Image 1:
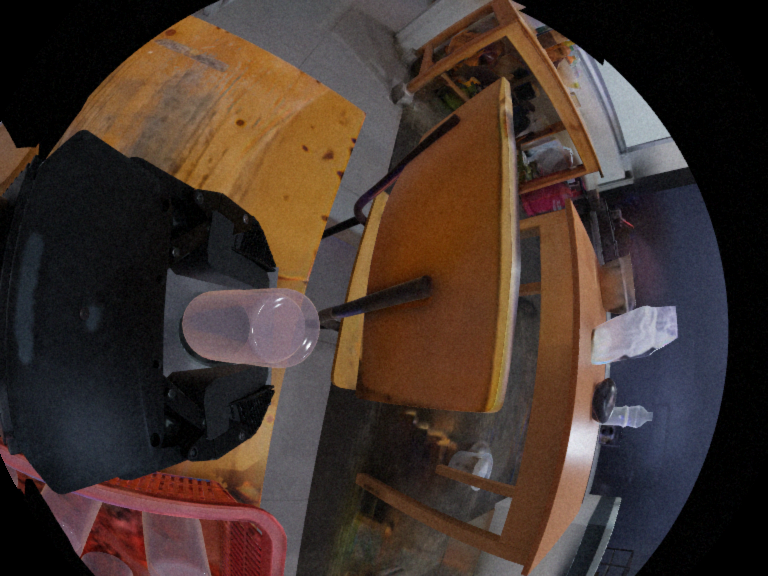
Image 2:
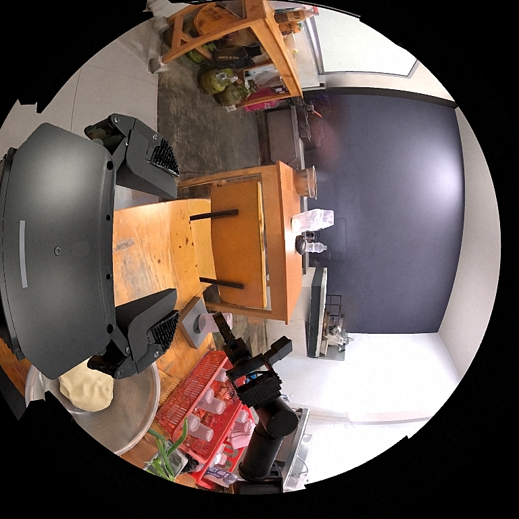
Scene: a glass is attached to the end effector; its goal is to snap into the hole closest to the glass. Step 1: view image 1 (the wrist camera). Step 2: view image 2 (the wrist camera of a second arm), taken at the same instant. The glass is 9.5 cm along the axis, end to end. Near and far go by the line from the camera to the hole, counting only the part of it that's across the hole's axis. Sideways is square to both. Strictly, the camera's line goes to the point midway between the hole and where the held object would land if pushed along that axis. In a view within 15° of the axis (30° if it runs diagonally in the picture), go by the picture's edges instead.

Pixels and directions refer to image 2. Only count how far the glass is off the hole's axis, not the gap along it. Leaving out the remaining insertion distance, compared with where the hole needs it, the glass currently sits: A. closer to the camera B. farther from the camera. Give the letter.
A

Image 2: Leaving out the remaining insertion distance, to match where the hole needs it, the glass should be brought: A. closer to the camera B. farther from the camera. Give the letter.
B

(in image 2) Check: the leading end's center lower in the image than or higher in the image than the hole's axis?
Higher

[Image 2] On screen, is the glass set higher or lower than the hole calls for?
higher

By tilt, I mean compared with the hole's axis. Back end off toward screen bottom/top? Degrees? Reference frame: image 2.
Toward screen top, 15°

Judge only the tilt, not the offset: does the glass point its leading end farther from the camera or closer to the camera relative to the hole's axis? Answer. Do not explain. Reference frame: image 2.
Closer
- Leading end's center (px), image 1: [218, 325]
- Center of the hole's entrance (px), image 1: [216, 333]
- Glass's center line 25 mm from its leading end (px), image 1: [232, 326]
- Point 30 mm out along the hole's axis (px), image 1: [221, 334]
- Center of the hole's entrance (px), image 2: [199, 324]
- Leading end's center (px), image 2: [202, 323]
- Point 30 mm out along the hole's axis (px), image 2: [207, 325]
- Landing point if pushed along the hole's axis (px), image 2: [199, 322]
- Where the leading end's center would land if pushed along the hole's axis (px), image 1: [216, 325]

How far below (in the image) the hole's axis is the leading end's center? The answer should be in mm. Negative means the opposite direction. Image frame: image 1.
-6

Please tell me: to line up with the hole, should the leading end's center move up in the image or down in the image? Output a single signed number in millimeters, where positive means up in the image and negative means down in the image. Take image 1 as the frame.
-6
